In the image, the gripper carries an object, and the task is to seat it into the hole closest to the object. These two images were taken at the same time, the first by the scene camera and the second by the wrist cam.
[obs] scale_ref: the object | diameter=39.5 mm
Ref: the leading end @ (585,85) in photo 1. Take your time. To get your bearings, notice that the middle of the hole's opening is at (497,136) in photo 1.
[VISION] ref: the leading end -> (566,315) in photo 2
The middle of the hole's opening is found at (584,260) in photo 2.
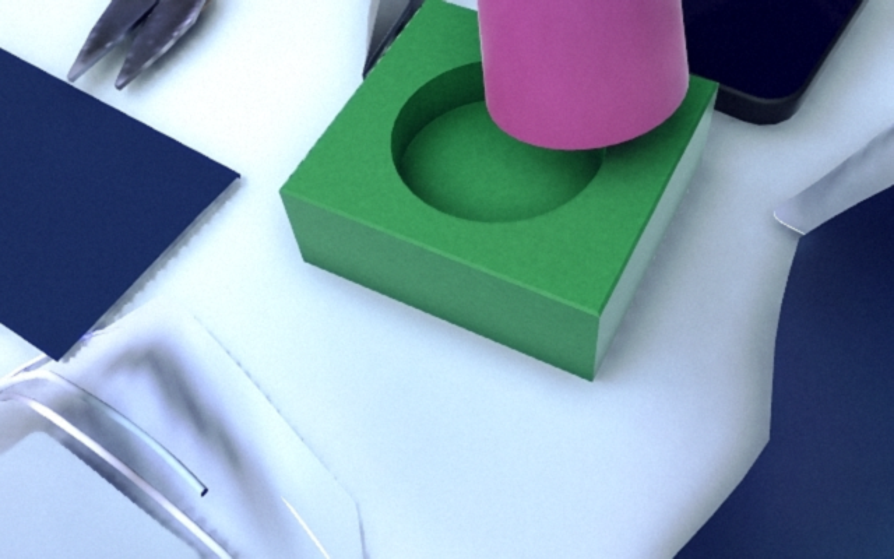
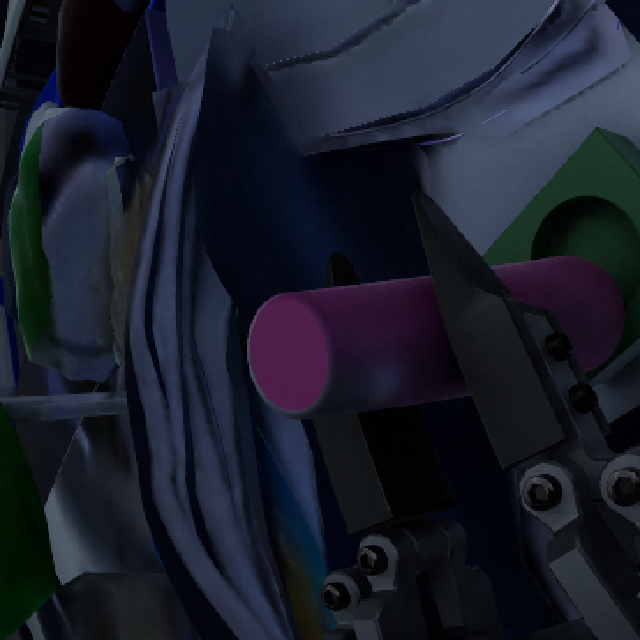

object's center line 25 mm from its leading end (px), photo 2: (539,320)
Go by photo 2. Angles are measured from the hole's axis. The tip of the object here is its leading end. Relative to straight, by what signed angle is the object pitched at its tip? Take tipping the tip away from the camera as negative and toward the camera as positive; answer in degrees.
-12°
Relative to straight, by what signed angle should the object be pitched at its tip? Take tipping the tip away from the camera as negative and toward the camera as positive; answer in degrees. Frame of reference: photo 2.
+12°
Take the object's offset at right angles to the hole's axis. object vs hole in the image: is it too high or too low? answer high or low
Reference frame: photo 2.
low
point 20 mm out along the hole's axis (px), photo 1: (494,63)
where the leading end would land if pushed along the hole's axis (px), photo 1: (583,115)
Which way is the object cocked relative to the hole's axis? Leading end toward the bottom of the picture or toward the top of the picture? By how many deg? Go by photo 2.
1° down
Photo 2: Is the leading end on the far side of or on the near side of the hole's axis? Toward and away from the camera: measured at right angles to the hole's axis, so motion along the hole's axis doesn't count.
far side
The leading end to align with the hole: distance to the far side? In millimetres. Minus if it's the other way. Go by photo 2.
-4.3
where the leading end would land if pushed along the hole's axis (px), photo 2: (579,313)
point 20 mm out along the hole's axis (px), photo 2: (553,261)
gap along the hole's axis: 8.5 mm
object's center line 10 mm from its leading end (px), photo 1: (580,41)
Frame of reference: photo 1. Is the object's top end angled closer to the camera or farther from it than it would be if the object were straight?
It's angled farther from the camera.
